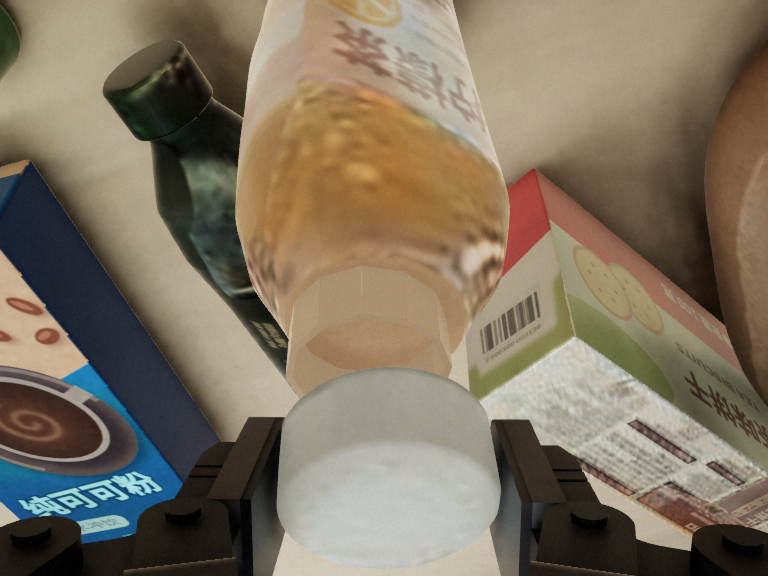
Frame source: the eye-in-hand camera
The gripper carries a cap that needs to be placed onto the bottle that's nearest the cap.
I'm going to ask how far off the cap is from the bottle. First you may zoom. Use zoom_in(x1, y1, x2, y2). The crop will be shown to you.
zoom_in(230, 210, 570, 550)
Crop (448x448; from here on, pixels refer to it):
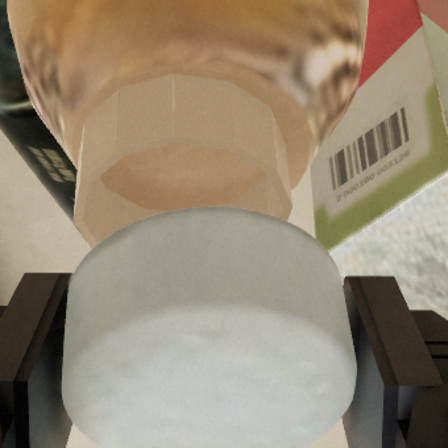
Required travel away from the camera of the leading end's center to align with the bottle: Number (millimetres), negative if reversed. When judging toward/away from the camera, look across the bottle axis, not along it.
-0.2
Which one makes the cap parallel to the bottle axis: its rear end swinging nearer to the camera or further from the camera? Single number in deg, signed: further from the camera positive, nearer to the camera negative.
1
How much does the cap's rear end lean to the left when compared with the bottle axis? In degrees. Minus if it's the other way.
-2
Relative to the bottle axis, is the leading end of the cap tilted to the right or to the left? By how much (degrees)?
2 deg left
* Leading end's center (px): (204, 297)
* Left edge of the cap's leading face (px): (66, 302)
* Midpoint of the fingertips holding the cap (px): (208, 353)
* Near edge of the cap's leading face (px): (204, 203)
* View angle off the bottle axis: 49 deg
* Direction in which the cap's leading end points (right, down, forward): [-0.05, -0.66, 0.75]
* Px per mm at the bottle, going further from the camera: 4.4
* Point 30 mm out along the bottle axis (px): (183, 386)
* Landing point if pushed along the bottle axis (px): (202, 215)
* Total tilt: 2 deg
